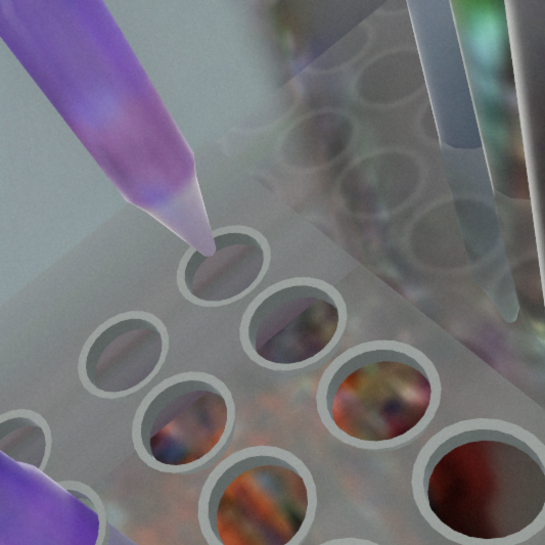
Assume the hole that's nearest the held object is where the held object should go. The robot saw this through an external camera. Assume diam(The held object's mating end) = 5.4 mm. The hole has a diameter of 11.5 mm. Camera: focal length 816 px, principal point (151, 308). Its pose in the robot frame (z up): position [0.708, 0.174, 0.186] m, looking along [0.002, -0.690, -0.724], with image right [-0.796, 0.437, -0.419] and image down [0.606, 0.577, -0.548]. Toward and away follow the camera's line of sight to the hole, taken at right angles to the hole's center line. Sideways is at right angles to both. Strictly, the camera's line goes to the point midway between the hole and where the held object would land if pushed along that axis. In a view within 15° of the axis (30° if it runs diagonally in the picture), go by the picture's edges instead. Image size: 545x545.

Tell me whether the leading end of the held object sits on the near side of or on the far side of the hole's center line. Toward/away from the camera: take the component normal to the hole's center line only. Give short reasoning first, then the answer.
Lower end at (212, 255), hole at (222, 264)
Gap along the axis ≈ 1.1 mm
Pushed straight in, it lands at (215, 260)
Its miss has a component of 7.7 px to the far side
Scale that way ≈ 5.26 px/mm
Offset = 7.7 / 5.26 = 1.5 mm
Answer: Far side
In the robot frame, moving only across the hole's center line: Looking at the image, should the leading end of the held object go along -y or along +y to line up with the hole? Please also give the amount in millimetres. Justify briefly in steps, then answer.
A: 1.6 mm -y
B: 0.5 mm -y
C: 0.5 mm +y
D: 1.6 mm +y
Move right ≈ 0.5 mm, along [-0.99, 0.14, 0.00]
Move to the far side ≈ -1.5 mm, along [-0.14, -0.99, 0.00]
y: 0.5 × 0.14 + -1.5 × -0.99 = 1.6 mm
Answer: D
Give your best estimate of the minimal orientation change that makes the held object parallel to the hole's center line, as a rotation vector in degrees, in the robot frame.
[-6, -1, 0]
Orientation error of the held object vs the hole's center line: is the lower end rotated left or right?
Right
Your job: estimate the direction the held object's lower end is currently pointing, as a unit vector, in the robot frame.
[-0.02, 0.11, -0.99]
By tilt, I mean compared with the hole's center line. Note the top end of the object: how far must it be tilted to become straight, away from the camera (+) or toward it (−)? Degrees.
-6°
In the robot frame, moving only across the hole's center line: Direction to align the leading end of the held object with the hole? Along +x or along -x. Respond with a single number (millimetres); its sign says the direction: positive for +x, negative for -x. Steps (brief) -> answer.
Move right ≈ 0.5 mm, along [-0.99, 0.14, 0.00]
Move to the far side ≈ -1.5 mm, along [-0.14, -0.99, 0.00]
x: 0.5 × -0.99 + -1.5 × -0.14 = -0.3 mm
Answer: -0.3
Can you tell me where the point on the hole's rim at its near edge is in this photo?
(239, 292)
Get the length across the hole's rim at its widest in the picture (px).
84
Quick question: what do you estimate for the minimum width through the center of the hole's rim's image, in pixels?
61
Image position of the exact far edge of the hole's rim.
(207, 239)
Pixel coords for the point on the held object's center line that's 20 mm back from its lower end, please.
(141, 150)
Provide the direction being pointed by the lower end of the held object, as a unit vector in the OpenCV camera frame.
[0.48, 0.60, 0.64]
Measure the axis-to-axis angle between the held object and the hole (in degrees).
7
